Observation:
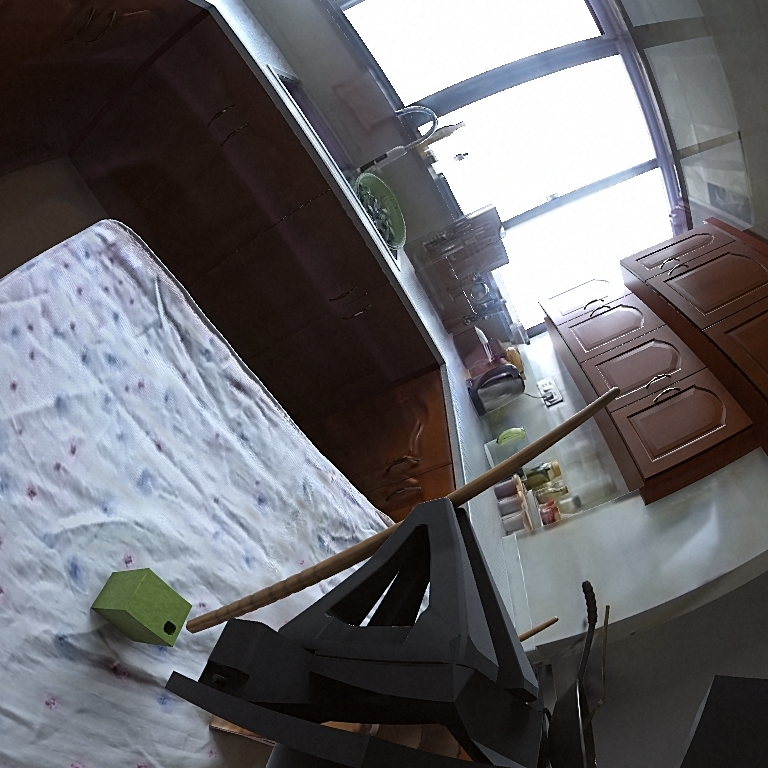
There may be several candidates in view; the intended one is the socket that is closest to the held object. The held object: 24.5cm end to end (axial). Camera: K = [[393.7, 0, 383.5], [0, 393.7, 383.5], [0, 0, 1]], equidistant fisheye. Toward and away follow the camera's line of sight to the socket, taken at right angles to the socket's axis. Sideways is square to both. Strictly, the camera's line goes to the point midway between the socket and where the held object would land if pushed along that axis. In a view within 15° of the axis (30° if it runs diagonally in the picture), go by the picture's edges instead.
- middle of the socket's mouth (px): (169, 628)
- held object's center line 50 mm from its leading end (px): (249, 603)
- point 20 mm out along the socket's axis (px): (188, 629)
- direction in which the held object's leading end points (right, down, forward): [-0.83, 0.55, 0.13]
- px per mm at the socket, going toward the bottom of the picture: 1.6
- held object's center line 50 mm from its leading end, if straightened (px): (249, 627)
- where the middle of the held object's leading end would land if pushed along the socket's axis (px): (176, 626)

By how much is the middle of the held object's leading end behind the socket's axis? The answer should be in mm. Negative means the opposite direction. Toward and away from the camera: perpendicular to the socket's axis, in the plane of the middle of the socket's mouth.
4.8

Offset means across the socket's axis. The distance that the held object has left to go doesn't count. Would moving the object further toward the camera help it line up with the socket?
Yes

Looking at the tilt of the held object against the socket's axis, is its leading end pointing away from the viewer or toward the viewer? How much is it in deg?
toward, 3°

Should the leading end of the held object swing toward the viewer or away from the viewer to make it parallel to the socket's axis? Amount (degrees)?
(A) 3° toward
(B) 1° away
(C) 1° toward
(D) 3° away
D

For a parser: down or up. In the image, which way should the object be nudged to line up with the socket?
down

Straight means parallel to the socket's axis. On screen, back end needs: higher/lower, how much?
Lower, 14°

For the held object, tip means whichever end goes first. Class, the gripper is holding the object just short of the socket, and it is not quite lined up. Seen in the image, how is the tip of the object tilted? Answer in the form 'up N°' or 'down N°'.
down 14°
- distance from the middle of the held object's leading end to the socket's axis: 5.0 mm
